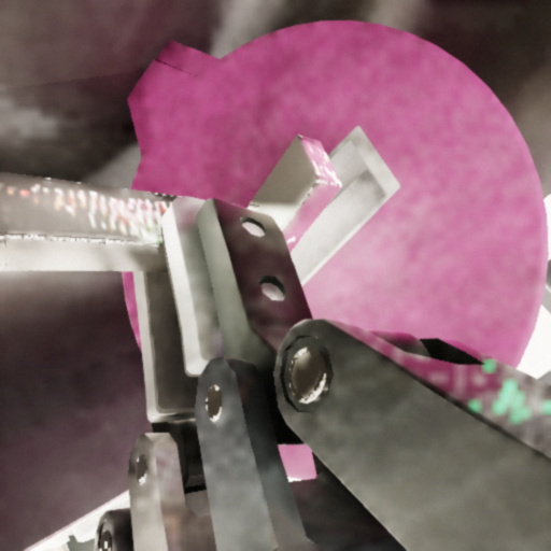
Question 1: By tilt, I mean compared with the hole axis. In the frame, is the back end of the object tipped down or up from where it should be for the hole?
down

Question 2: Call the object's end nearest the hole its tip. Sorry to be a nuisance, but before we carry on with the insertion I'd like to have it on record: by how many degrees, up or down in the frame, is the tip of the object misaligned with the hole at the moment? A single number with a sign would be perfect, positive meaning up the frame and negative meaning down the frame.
+1.7°

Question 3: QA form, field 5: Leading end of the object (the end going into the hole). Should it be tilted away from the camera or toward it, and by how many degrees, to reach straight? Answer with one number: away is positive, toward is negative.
20.6°

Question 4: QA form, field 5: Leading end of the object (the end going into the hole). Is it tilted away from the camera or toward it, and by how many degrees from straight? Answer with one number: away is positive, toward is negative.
-20.6°
